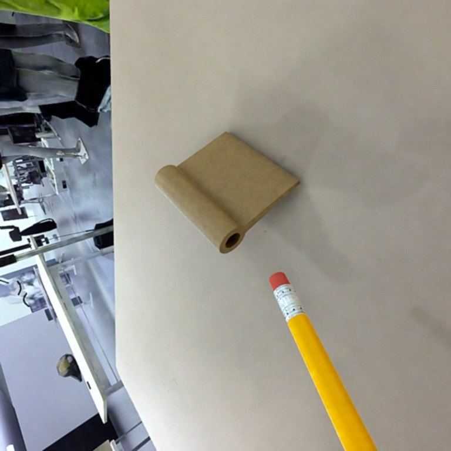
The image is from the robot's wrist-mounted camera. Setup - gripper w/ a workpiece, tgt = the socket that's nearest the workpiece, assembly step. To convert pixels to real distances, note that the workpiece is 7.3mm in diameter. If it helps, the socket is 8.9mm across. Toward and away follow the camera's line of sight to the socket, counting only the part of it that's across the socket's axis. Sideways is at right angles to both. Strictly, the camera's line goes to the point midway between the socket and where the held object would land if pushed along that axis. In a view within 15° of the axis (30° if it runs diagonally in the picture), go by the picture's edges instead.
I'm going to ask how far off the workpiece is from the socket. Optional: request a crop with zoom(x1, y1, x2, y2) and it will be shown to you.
zoom(220, 180, 410, 370)
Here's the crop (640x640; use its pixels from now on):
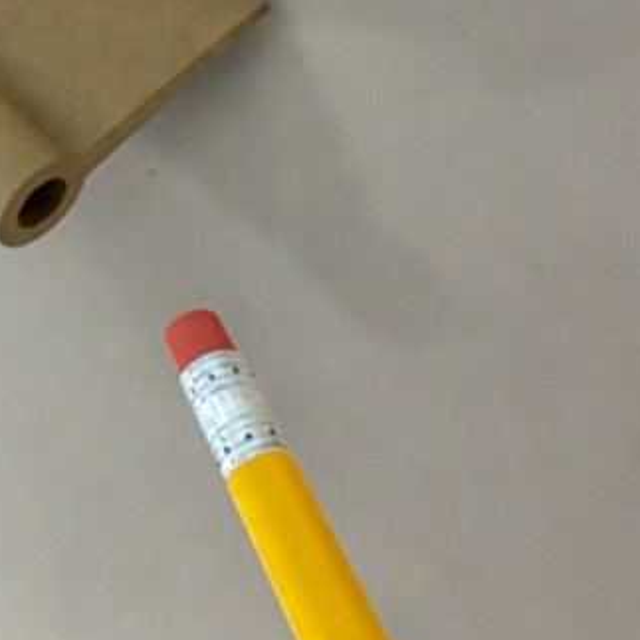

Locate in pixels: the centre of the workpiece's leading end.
(190, 325)

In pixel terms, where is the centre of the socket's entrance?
(42, 203)

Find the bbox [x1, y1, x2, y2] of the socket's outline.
[17, 177, 66, 228]

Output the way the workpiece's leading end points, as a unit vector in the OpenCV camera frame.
[-0.25, -0.65, 0.72]

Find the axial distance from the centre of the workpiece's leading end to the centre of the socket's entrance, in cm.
2.87 cm

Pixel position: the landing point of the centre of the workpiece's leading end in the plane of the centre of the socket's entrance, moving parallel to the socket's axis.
(28, 172)

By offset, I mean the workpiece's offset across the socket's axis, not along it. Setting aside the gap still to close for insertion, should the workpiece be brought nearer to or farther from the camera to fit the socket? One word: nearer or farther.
farther

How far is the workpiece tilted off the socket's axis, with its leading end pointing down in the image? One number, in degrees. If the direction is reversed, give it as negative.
-18

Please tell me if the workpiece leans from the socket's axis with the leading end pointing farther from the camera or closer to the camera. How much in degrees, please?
Farther, 18°

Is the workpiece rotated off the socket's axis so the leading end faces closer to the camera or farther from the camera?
Farther

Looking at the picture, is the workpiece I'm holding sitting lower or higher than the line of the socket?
higher

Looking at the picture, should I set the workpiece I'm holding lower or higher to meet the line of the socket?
lower
